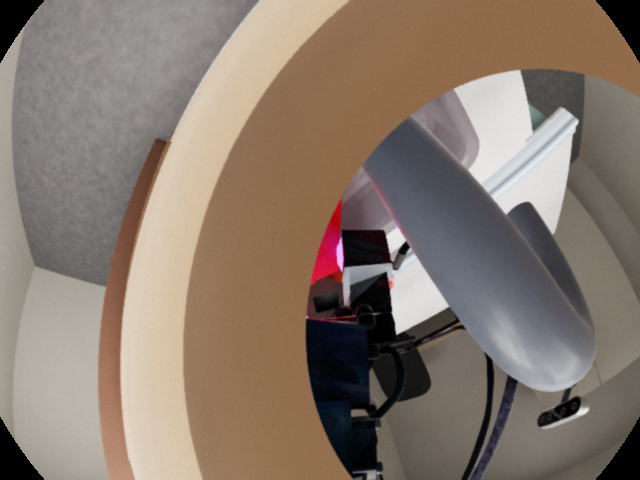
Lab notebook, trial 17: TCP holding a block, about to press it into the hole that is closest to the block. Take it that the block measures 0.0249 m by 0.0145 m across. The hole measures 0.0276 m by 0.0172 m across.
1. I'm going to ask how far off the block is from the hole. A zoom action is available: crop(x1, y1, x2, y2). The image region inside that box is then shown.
crop(280, 240, 380, 340)
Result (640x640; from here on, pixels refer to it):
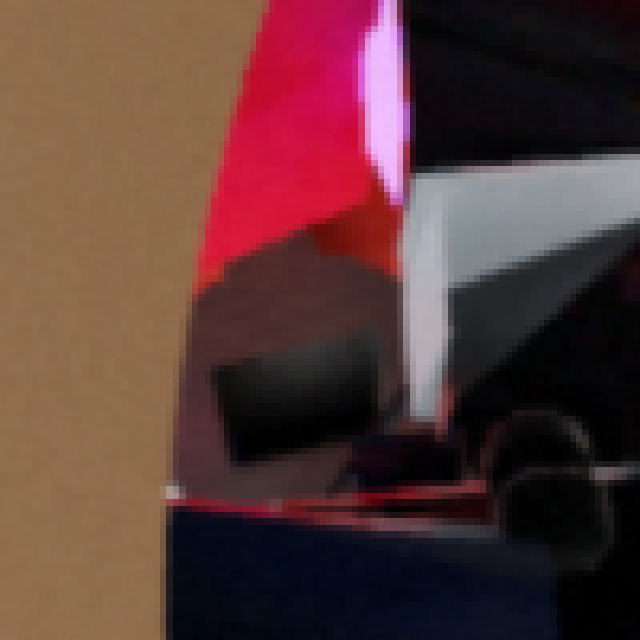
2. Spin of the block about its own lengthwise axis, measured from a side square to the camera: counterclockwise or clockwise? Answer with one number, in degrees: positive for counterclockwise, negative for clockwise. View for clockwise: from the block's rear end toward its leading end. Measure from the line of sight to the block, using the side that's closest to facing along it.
21
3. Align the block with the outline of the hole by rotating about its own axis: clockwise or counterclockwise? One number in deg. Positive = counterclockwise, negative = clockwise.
-12
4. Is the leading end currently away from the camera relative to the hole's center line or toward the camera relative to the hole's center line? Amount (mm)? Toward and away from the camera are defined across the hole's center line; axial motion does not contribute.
Away, 0.4 mm
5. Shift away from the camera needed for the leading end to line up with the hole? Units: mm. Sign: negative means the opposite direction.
-0.4
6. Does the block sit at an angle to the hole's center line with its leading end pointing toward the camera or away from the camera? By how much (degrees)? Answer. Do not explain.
0°
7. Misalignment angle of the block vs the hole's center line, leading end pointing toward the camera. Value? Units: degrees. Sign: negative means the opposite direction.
0
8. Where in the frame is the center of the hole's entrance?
(306, 396)
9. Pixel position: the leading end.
(251, 193)
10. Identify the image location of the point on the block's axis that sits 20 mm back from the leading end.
(245, 105)
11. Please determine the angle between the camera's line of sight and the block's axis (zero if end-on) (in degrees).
28°
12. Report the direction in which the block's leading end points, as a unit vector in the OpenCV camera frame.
[0.03, 0.57, 0.82]
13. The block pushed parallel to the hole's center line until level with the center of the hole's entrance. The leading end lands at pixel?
(275, 397)
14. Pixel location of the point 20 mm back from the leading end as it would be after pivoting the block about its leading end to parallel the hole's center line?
(240, 105)
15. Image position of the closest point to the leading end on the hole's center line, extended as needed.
(292, 192)
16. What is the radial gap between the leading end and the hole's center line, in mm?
4.9 mm
